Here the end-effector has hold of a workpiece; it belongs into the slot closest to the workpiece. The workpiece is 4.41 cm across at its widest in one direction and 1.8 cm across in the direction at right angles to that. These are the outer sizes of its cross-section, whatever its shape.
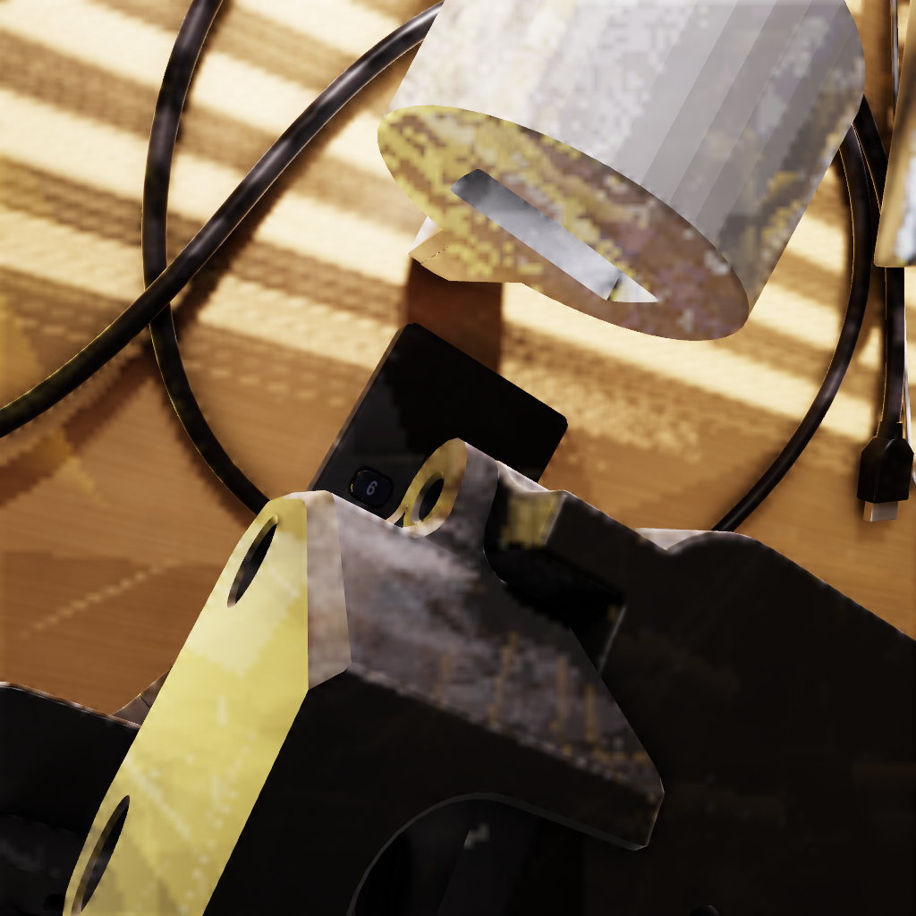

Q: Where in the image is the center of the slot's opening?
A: [553, 243]

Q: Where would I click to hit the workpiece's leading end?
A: [483, 372]

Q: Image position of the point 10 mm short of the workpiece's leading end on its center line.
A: [462, 409]

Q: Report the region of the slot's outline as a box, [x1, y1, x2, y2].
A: [443, 166, 664, 303]

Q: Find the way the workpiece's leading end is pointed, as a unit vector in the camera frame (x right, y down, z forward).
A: [0.48, -0.87, 0.07]

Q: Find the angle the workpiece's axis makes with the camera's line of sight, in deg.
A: 79 degrees

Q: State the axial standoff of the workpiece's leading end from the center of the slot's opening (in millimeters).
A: 28 mm

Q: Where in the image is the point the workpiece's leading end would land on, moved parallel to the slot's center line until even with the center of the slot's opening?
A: [540, 264]

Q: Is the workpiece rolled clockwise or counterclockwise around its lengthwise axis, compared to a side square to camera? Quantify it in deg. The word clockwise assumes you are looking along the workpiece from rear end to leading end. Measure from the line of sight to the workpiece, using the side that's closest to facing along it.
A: clockwise, 15 degrees

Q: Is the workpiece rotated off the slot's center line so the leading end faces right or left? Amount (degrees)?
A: right, 1 degree

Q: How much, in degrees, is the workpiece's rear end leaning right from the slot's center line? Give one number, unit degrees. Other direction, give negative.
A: -1

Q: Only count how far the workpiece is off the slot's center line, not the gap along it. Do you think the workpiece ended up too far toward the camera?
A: No

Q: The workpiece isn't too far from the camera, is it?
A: Yes, it is.

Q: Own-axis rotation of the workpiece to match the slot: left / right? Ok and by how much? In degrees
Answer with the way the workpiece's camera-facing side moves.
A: right, 6 degrees

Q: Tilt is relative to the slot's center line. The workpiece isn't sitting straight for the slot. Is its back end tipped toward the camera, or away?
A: Toward

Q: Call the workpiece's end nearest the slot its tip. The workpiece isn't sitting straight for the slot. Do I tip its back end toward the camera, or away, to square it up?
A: Away

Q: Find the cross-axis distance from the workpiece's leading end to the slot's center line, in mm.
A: 17 mm
